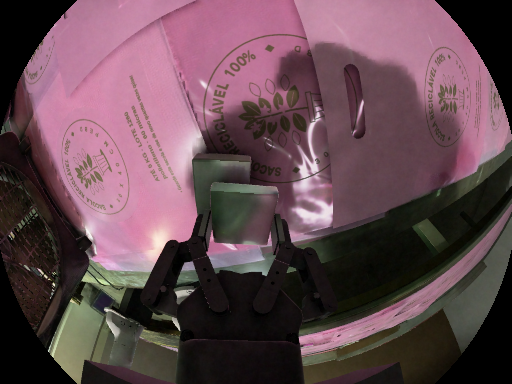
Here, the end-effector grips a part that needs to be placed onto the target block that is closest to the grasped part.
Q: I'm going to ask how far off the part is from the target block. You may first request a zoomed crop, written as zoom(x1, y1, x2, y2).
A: zoom(140, 90, 340, 290)
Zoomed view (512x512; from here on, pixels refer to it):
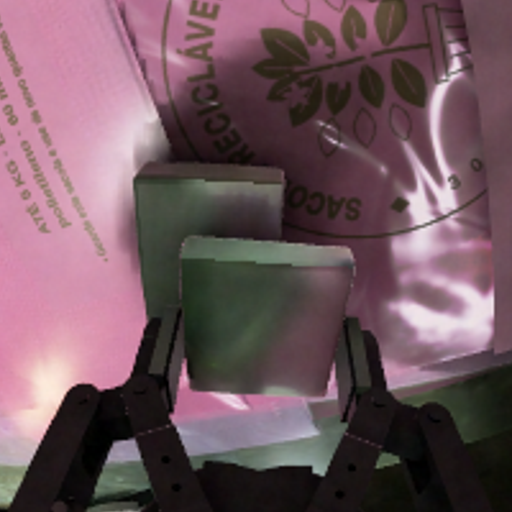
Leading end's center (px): (262, 314)
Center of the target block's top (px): (206, 274)
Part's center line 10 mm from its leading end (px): (261, 332)
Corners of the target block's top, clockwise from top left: (130, 176), (284, 184), (271, 354), (148, 345)
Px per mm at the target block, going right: 2.5
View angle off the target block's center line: 34°
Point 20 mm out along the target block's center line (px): (198, 305)
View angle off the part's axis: 42°
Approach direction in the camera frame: [-0.02, -0.52, 0.85]
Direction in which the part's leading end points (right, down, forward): [-0.03, -0.58, 0.81]
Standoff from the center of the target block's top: 5.7 mm
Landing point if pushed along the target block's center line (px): (263, 306)

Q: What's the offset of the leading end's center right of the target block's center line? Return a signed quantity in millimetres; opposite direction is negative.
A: 24.3

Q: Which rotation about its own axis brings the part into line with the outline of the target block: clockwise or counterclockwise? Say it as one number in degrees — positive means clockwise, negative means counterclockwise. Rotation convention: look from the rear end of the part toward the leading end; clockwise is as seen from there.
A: -1

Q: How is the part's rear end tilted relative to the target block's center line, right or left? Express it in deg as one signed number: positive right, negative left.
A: 2

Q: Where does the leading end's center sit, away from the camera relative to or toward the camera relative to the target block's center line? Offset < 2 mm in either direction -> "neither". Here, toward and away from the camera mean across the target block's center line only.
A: Away

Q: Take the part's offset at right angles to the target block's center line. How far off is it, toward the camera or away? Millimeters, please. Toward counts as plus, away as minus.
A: -10.9 mm

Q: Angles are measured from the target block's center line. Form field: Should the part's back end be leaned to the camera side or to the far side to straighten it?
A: The back end should be leaned 4° to the camera side.

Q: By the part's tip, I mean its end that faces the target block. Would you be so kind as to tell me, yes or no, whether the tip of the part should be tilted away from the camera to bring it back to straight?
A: Yes
